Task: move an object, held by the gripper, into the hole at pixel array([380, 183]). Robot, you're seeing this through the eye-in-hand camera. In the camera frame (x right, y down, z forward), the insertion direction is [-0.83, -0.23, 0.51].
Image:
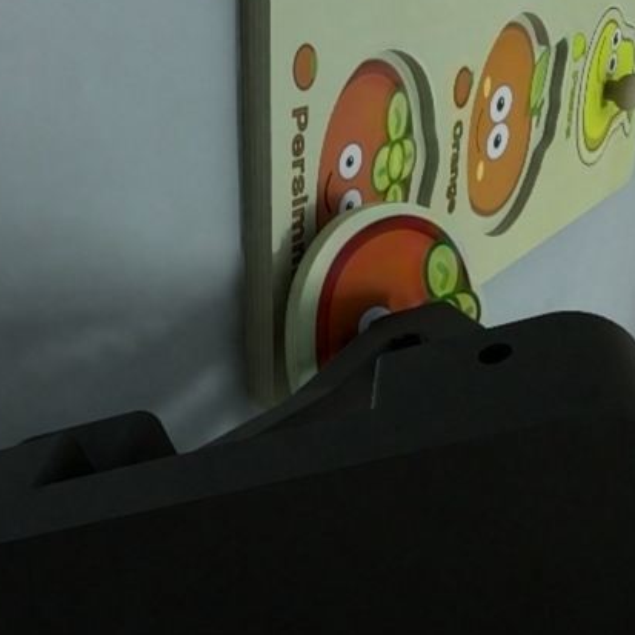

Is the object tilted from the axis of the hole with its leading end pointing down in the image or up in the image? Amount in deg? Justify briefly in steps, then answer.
Leading end at [386, 335]
10 mm back along its center line: [419, 345]
If it were straight, that would be at [431, 349]
The difference has a component of 2.1 px up in the image
At about 5.28 px/mm, that's 2.1 / 5.28 = 0.4 mm
Its back end leans asin(0.4 / 10) = 2° that way, so its leading end points down in the image
Answer: 2° down
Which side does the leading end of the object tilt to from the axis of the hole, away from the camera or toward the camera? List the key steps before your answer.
If it were straight, the object would be seen about 63° from end-on
It's seen about 41° from end-on
Its back end leans 63 - 41 = 22° toward the camera, so its leading end points away from the camera
Answer: Away
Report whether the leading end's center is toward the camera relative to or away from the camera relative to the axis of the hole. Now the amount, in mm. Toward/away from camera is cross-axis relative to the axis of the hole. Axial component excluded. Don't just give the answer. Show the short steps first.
Leading end at [386, 335], hole at [380, 183]
Gap along the axis ≈ 13.5 mm
Pushed straight in, it lands at [330, 318]
Its miss has a component of 15.2 px toward the camera
Scale that way ≈ 2.44 px/mm
Offset = 15.2 / 2.44 = 6.2 mm
Answer: 6.2 mm toward
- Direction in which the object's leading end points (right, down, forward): [-0.59, -0.13, 0.79]
